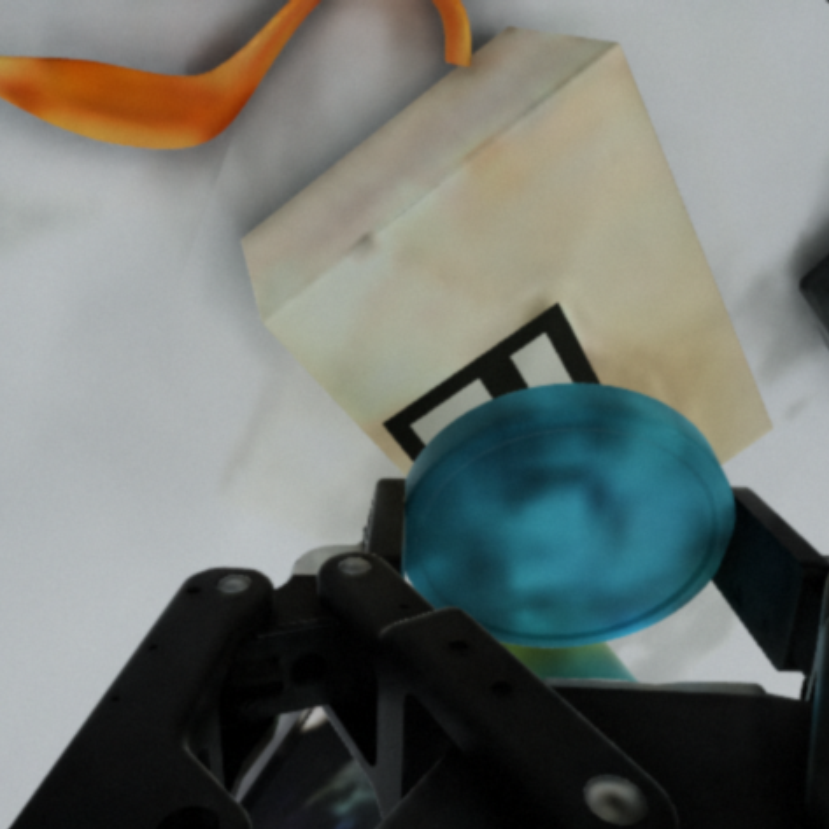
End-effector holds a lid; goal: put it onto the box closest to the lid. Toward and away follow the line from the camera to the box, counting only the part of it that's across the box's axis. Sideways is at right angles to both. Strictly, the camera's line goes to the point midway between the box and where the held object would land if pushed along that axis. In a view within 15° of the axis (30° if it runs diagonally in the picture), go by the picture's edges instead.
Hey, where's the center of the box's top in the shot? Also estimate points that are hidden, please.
(563, 385)

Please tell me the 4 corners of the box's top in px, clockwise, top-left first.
(257, 322), (621, 39), (777, 429), (526, 607)

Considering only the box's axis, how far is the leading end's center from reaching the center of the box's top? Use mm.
38 mm

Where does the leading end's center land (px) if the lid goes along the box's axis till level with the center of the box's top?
(496, 428)

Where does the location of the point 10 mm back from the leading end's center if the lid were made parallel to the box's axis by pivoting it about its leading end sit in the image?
(578, 543)

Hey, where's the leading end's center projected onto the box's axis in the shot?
(638, 464)

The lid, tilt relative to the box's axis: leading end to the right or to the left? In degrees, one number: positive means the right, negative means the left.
+16.6

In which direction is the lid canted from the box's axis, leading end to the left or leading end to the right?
Right
